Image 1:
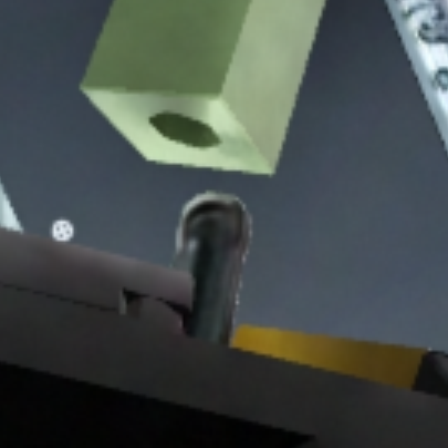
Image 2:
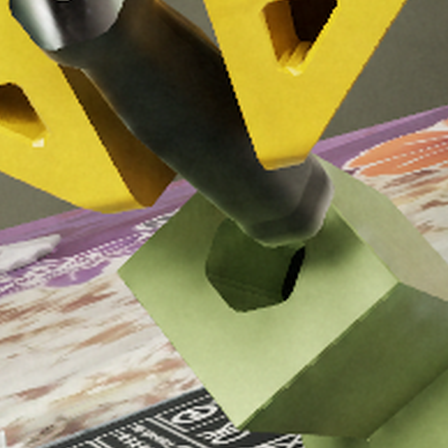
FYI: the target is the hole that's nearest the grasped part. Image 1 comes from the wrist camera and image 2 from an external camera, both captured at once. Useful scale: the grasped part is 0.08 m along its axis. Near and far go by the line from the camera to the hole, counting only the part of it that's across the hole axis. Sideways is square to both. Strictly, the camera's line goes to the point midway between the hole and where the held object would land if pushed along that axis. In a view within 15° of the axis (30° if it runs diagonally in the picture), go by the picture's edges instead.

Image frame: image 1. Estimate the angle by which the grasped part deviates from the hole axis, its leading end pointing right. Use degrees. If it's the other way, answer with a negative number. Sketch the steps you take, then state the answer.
Leading end at (220, 201)
10 mm back along its center line: (207, 266)
If it were straight, that would be at (200, 266)
The difference has a component of 6.9 px right
At about 7.19 px/mm, that's 6.9 / 7.19 = 1.0 mm
Its tail end leans asin(1.0 / 10) = 6° that way, so its leading end points left
Answer: -6

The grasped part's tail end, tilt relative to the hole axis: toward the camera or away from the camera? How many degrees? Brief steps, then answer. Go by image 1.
If it were straight, the grasped part would be seen about 71° from end-on
It's seen about 66° from end-on
Its tail end leans 71 - 66 = 5° toward the camera, so its leading end points away from the camera
Answer: toward, 5°

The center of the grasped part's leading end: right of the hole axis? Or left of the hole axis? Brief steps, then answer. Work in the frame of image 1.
Leading end at (220, 201), hole at (185, 131)
Gap along the axis ≈ 9.6 mm
Pushed straight in, it lands at (239, 142)
Its miss has a component of 54.9 px right
Scale that way ≈ 6.72 px/mm
Offset = 54.9 / 6.72 = 8.2 mm
Answer: right

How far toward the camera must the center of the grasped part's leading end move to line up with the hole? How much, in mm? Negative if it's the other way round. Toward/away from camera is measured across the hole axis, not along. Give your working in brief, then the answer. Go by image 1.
Image 1: leading end at (220, 201), hole at (185, 131)
Image 2: leading end at (289, 204), hole at (254, 259)
Let g be the gap along the axis, d the offset away from image 1's camera, and s the offset to the right in image 1
s ≈ 8.2 mm
In image 1 it looks 7.8 mm out along the axis: 0.92 g + 0.38 d - 0.01 s = 7.8
In image 2 it looks -6.2 mm across the axis (down is positive): 0.86 d - 0.51 s = -6.2
Solving: g = 9.5 mm, d = -2.3 mm
Answer: -2.3
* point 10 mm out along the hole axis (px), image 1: (164, 191)
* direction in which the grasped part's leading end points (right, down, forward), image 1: [0.21, -0.89, 0.40]
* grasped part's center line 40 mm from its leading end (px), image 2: (133, 46)
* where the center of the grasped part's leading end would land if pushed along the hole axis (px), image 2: (322, 219)

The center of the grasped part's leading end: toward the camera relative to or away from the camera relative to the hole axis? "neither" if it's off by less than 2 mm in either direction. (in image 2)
toward
